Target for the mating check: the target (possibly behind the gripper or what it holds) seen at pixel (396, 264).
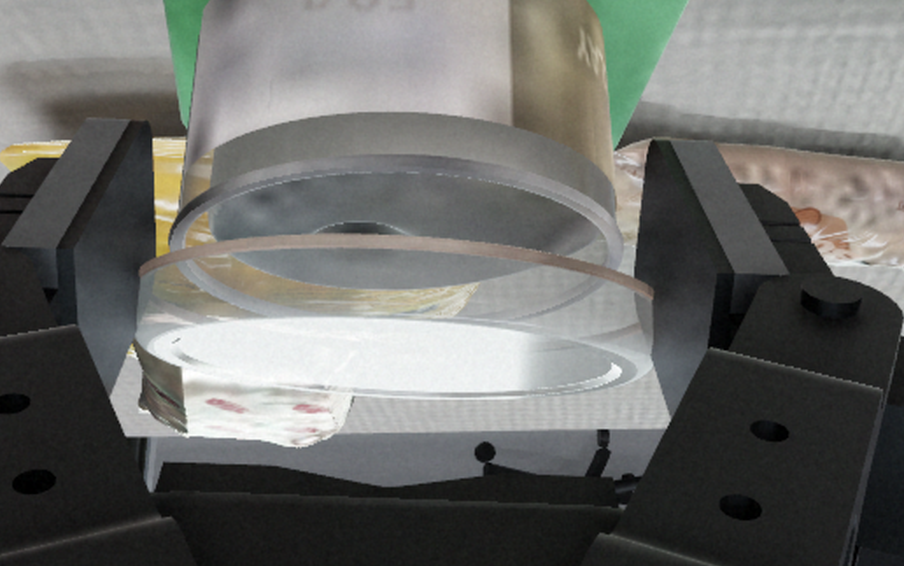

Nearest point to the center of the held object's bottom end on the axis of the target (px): (395, 326)
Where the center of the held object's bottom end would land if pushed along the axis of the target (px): (399, 233)
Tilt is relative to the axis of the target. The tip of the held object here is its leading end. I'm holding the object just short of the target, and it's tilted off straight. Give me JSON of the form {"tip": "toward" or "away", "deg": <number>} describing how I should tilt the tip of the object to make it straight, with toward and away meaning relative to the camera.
{"tip": "away", "deg": 8}
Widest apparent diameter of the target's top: 459 px
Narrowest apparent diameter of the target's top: 168 px
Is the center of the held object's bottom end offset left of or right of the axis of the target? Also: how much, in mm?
Right, 0.3 mm
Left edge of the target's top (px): (168, 261)
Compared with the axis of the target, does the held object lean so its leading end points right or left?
Right
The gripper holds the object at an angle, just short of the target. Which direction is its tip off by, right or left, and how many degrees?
Right, 2 degrees
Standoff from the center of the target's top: 8.5 mm
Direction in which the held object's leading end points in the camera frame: [0.05, -0.95, 0.31]
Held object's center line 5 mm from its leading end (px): (396, 340)
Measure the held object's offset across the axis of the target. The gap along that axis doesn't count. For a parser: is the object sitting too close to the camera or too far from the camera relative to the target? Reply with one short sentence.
It is too close to the camera.
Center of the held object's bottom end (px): (398, 299)
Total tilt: 8 deg
